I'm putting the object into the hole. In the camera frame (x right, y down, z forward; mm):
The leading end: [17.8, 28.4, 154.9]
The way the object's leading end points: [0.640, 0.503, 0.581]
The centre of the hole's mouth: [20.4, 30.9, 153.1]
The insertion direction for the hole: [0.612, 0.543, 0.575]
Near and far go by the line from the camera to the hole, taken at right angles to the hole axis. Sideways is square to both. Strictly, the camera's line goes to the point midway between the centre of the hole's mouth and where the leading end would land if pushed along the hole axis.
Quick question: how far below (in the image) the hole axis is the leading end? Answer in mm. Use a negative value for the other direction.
-0.4
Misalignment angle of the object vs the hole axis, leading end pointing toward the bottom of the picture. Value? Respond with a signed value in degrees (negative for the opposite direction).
-3
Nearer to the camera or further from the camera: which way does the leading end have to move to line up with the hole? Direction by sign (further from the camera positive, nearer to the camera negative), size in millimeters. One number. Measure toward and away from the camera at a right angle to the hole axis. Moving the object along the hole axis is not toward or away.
-3.5
